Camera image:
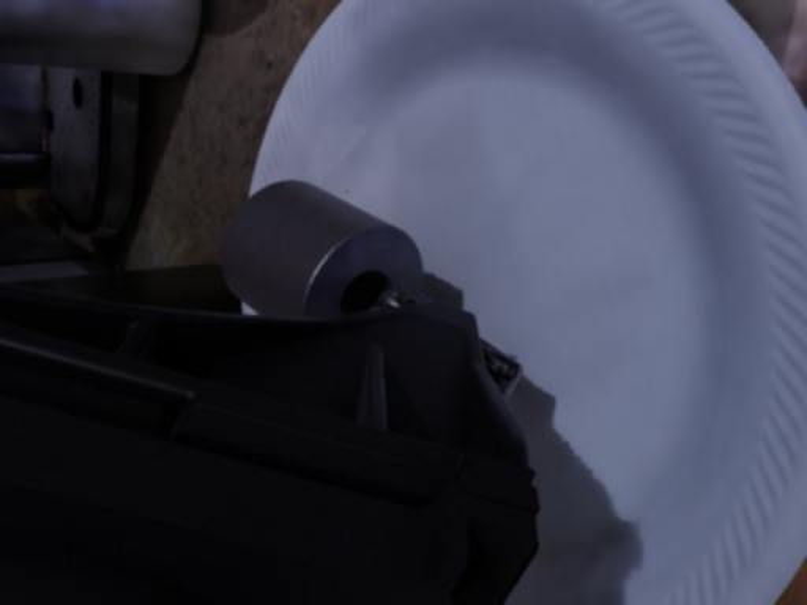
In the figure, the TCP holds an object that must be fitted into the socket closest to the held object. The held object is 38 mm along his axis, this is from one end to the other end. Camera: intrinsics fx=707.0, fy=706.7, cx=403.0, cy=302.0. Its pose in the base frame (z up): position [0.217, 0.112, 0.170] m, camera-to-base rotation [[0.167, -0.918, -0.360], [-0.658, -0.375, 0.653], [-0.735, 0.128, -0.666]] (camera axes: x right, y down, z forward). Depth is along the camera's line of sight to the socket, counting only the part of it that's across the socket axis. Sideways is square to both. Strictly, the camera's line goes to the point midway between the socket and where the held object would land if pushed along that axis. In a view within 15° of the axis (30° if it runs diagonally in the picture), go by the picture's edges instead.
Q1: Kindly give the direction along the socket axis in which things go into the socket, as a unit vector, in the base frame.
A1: [0.02, 1.00, 0.00]
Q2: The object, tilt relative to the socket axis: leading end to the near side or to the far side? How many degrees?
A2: 23° to the near side
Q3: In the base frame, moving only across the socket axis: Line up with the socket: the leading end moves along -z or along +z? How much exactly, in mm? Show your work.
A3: Move toward the bottom of the picture ≈ -0.2 mm, along [-0.85, 0.02, 0.52]
Move to the far side ≈ 0.0 mm, along [-0.52, 0.01, -0.86]
z: -0.2 × 0.52 + 0.0 × -0.86 = -0.1 mm
Answer: 0.1 mm -z
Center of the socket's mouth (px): (366, 299)
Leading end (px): (381, 309)
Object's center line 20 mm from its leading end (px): (446, 351)
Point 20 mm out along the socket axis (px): (418, 332)
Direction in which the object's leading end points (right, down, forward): [-0.80, -0.51, 0.30]
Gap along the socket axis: 6.1 mm
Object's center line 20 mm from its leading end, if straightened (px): (434, 343)
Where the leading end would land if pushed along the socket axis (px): (366, 300)
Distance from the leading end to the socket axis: 0.2 mm
